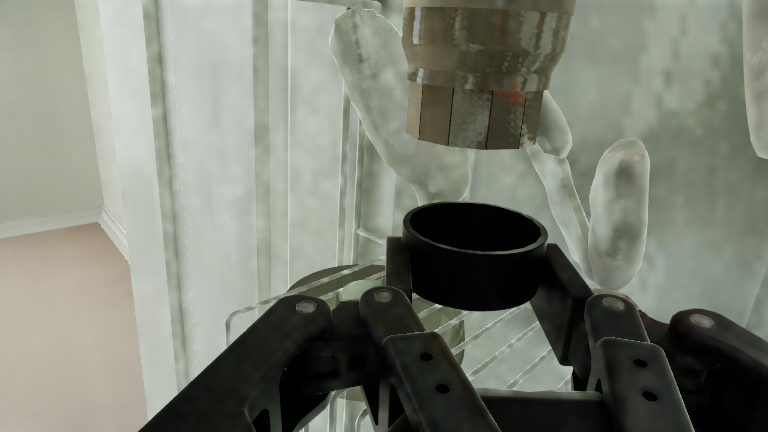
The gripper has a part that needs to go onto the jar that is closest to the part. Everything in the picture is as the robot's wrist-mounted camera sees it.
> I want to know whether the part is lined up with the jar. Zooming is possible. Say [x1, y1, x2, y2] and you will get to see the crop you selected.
[340, 30, 640, 330]
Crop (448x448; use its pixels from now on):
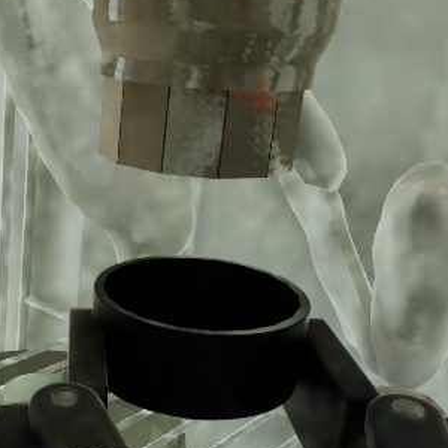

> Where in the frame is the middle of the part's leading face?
(200, 289)

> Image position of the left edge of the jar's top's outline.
(100, 149)

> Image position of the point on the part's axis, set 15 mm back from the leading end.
(193, 354)

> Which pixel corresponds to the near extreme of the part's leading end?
(196, 334)

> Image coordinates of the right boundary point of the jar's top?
(292, 167)

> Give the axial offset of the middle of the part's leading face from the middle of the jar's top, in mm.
26.4 mm

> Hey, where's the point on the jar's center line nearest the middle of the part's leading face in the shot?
(180, 278)

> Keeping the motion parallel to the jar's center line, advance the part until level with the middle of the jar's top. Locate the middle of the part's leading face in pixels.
(216, 165)

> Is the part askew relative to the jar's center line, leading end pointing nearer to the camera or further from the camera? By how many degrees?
nearer, 1°

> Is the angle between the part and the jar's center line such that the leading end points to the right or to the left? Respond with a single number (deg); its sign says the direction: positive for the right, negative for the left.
-1
